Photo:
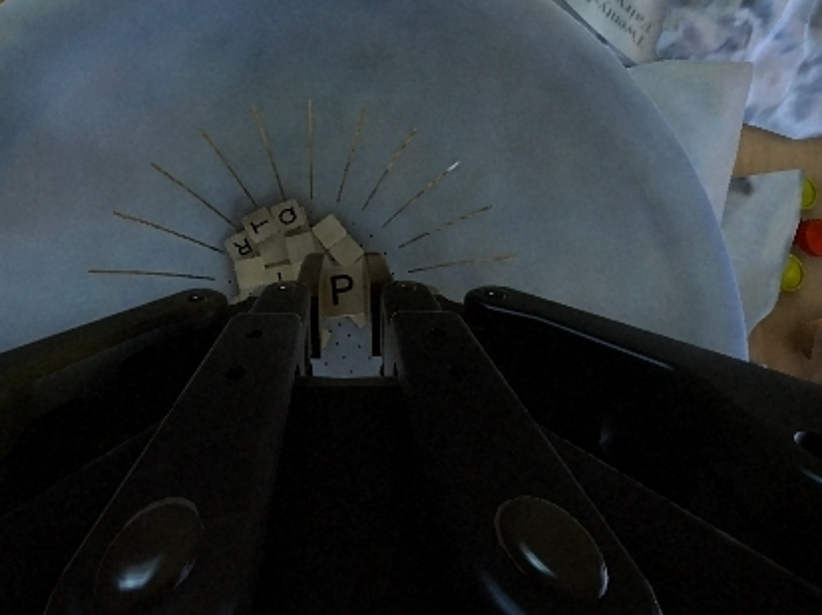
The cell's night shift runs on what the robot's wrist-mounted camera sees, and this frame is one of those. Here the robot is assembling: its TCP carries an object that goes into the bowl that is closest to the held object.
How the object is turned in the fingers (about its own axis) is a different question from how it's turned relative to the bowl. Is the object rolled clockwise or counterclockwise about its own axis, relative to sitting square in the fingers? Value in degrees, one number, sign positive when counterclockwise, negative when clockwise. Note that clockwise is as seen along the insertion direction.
8

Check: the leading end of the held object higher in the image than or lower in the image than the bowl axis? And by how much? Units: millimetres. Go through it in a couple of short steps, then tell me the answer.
Leading end at (343, 291), bowl at (315, 309)
Gap along the axis ≈ 29.9 mm
Pushed straight in, it lands at (337, 286)
Its miss has a component of 22.6 px up in the image
Scale that way ≈ 2.11 px/mm
Offset = 22.6 / 2.11 = 10.7 mm
=> higher, 10.7 mm

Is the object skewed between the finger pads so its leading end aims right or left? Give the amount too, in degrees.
Unclear from this view: probably between 15 degrees left and 24 degrees right. A closer look or another angle would help.

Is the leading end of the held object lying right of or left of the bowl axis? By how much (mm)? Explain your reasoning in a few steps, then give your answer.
Leading end at (343, 291), bowl at (315, 309)
Gap along the axis ≈ 29.9 mm
Pushed straight in, it lands at (337, 286)
Its miss has a component of 21.3 px right
Scale that way ≈ 2.07 px/mm
Offset = 21.3 / 2.07 = 10.3 mm
=> right, 10.3 mm
